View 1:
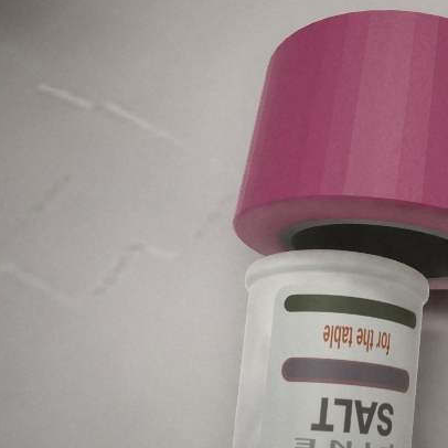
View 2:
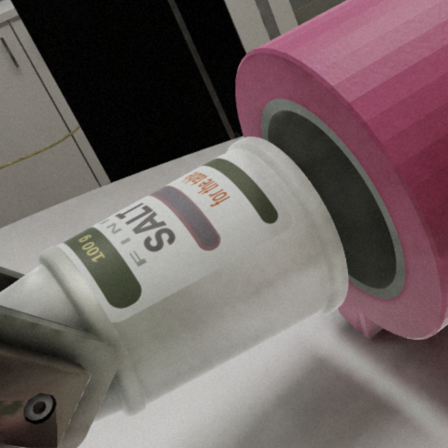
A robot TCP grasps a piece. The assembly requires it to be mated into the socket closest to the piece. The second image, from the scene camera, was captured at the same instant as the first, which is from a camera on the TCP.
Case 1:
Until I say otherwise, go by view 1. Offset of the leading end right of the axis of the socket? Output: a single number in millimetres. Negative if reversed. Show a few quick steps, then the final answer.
Leading end at [338, 279], socket at [383, 255]
Gap along the axis ≈ 6.5 mm
Pushed straight in, it lands at [342, 254]
Its miss has a component of 40.3 px left
Scale that way ≈ 4.01 px/mm
Offset = 40.3 / 4.01 = 10.0 mm
Answer: -10.0

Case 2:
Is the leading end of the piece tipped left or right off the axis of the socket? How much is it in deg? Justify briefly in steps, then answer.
Leading end at [338, 279]
30 mm back along its center line: [325, 407]
If it were straight, that would be at [320, 407]
The difference has a component of 5.9 px right
At about 4.41 px/mm, that's 5.9 / 4.41 = 1.3 mm
Its back end leans asin(1.3 / 30) = 2° that way, so its leading end points left
Answer: Left, 2 degrees

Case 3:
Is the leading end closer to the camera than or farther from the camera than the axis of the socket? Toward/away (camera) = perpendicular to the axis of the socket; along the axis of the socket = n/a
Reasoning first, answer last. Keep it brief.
View 1: leading end at [338, 279], socket at [383, 255]
View 2: leading end at [290, 222], socket at [328, 202]
Let g be the gap along the axis, d the offset away from view 1's camera, and s the offset to the right in view 1
s ≈ -10.1 mm
In view 1 it looks 7.2 mm out along the axis: 0.96 g + 0.26 d + 0.01 s = 7.2
In view 2 it looks -0.7 mm across the axis (down is positive): 0.9 d + 0.43 s = -0.7
Solving: g = 6.5 mm, d = 4.0 mm
Answer: Farther

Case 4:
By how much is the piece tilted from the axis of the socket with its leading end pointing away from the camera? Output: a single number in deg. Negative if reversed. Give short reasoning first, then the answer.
If it were straight, the piece would be seen about 78° from end-on
It's seen about 73° from end-on
Its back end leans 78 - 73 = 5° closer to the camera, so its leading end points farther from the camera
Answer: 5

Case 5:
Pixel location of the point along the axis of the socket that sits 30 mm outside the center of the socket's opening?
[368, 382]

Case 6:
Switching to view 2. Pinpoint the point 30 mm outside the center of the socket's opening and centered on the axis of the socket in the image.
[214, 275]

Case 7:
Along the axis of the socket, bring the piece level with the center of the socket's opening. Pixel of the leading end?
[312, 208]

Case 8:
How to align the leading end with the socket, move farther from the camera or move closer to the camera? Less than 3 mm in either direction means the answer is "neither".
Closer

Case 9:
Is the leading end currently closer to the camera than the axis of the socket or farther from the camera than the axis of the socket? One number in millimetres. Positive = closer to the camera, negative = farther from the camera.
-10.8
